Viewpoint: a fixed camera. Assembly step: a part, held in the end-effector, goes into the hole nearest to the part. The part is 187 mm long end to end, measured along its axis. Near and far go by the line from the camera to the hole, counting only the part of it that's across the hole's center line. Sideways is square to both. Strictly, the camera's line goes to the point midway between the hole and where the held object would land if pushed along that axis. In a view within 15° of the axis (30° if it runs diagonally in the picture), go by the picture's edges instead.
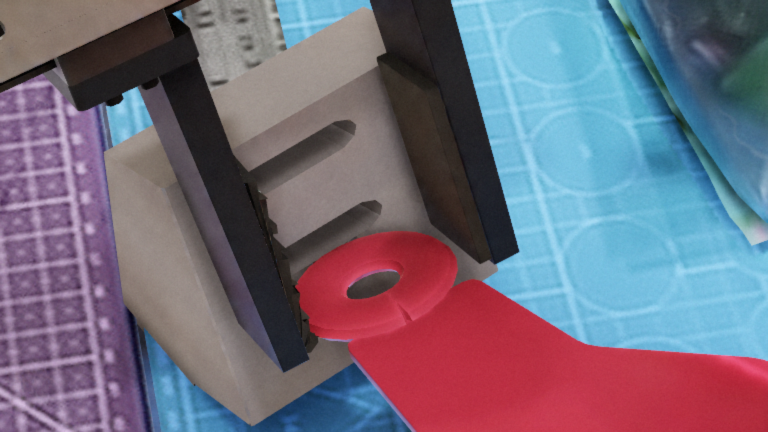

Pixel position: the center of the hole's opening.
(312, 247)

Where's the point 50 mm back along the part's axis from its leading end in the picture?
(454, 340)

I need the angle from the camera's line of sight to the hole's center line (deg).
37 degrees

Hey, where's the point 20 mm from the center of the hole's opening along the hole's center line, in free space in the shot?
(358, 275)

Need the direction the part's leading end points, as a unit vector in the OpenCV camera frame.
[-0.56, -0.35, 0.75]

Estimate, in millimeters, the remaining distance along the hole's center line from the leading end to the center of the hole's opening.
7 mm

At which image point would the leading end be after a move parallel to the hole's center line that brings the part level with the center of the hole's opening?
(312, 246)

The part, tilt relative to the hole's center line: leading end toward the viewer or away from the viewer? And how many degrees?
toward, 3 degrees

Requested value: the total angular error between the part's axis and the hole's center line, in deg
3 degrees
